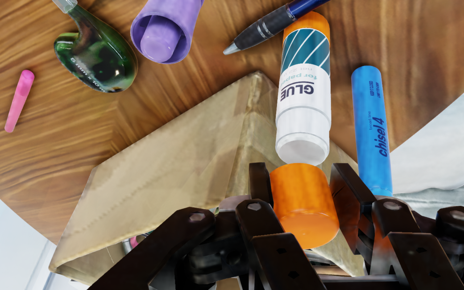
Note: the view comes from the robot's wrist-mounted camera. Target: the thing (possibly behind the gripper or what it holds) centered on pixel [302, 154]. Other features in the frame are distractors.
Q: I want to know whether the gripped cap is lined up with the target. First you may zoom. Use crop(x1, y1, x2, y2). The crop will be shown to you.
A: crop(230, 110, 400, 280)
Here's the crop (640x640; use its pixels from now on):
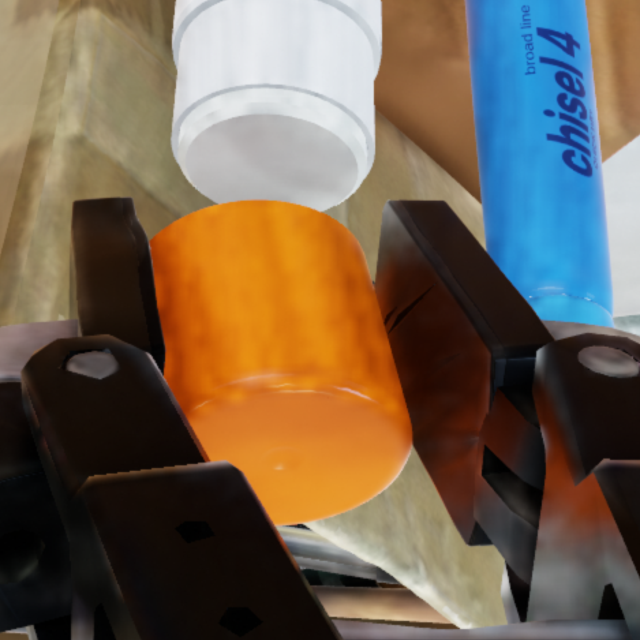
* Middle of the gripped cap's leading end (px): (247, 279)
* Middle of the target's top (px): (272, 169)
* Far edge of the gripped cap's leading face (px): (246, 354)
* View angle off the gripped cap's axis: 49 degrees
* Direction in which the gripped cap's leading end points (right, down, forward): [0.00, -0.67, 0.74]
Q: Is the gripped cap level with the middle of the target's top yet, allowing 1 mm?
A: No
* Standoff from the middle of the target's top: 15 mm
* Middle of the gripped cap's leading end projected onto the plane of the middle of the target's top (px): (253, 178)
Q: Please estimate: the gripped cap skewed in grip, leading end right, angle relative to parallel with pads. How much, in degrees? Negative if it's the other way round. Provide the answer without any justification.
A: 0
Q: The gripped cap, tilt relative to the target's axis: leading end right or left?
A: Left
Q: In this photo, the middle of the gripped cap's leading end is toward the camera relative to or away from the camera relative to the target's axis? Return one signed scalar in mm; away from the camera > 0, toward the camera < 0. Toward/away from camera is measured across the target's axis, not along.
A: 2
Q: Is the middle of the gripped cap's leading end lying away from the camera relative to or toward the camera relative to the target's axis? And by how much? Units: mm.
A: 2 mm away
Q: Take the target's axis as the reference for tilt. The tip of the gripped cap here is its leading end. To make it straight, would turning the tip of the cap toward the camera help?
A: Yes
